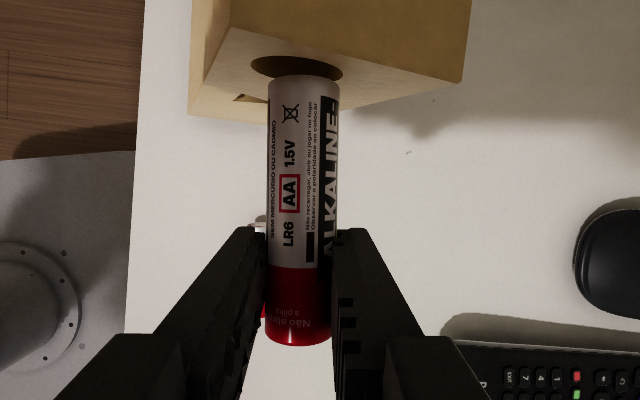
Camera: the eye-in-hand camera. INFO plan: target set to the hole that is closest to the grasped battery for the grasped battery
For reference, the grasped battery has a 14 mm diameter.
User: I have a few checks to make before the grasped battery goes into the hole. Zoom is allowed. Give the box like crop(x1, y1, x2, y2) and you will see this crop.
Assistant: crop(120, 0, 490, 370)
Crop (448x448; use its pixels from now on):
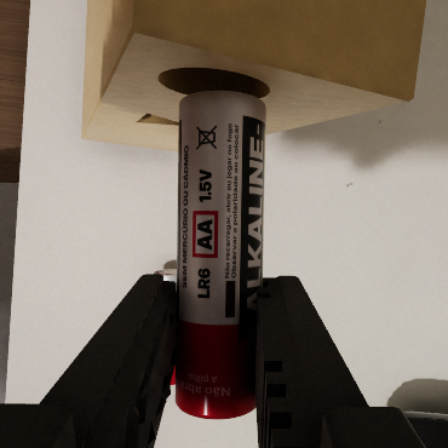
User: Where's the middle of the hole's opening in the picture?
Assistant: (214, 86)
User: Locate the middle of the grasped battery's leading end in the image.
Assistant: (222, 102)
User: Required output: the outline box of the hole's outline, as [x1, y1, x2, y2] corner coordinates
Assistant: [157, 67, 270, 101]
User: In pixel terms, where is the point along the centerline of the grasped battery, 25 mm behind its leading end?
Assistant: (220, 256)
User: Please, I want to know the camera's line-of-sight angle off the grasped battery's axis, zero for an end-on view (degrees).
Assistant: 72.7
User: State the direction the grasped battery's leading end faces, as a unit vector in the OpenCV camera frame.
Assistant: [0.02, -1.00, -0.03]
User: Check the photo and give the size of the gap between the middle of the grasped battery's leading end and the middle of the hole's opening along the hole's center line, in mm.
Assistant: 2
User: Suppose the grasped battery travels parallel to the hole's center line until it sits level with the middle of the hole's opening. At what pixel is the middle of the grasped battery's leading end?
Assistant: (224, 87)
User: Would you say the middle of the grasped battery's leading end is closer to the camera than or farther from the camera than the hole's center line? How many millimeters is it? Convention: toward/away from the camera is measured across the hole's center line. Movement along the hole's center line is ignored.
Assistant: 0 mm
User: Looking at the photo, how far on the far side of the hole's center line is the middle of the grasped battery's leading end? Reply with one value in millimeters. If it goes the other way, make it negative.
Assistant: 0
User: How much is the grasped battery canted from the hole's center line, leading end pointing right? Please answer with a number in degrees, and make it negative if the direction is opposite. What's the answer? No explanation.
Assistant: -3.7
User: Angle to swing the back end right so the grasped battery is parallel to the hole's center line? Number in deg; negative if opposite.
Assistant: -3.7
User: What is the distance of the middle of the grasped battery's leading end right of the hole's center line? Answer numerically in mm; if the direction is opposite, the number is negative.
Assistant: 2
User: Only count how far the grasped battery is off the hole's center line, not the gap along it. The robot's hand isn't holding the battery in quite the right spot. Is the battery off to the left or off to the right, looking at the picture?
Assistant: It's off to the right.
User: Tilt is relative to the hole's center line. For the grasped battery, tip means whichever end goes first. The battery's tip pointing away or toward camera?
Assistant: away
